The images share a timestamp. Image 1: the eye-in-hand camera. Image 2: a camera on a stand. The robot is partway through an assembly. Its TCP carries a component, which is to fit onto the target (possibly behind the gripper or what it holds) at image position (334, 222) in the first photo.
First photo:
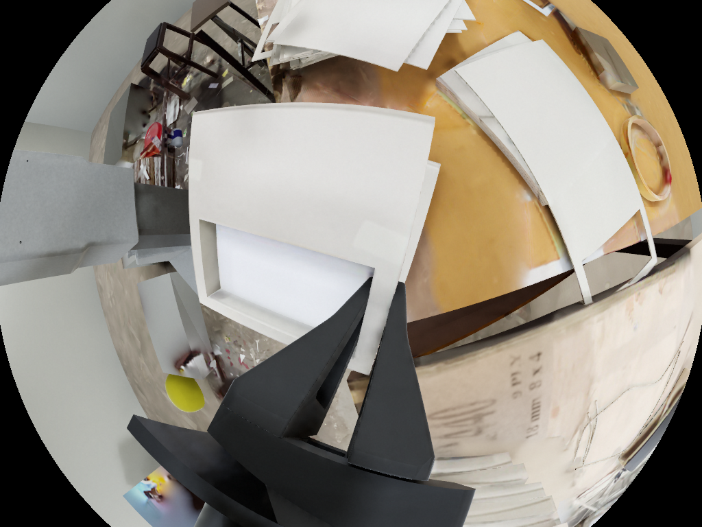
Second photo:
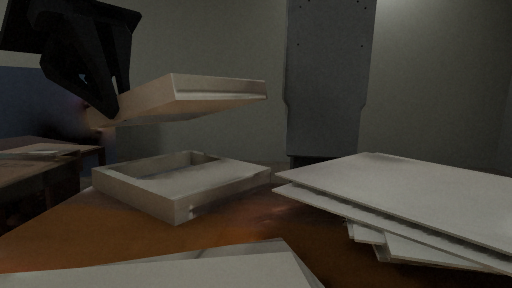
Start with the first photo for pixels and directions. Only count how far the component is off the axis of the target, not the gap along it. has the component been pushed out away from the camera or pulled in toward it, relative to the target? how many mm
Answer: pushed out away from the camera, 6.8 mm
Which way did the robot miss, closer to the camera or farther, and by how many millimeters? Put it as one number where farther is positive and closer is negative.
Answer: +6.8 mm
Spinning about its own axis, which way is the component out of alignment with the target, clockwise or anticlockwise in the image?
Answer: It's out anticlockwise.
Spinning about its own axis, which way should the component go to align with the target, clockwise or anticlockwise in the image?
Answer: It should go clockwise.
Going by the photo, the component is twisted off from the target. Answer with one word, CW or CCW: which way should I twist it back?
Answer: CW
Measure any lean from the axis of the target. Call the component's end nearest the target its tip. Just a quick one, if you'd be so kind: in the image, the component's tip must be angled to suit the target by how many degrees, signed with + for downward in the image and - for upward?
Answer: +15°
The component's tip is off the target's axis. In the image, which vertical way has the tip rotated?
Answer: Up
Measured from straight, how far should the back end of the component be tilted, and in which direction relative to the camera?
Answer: 2°, toward the camera
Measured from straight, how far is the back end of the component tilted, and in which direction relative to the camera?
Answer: 2°, away from the camera
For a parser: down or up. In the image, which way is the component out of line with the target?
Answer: down
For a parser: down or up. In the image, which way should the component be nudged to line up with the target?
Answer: up
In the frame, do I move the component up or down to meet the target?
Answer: up
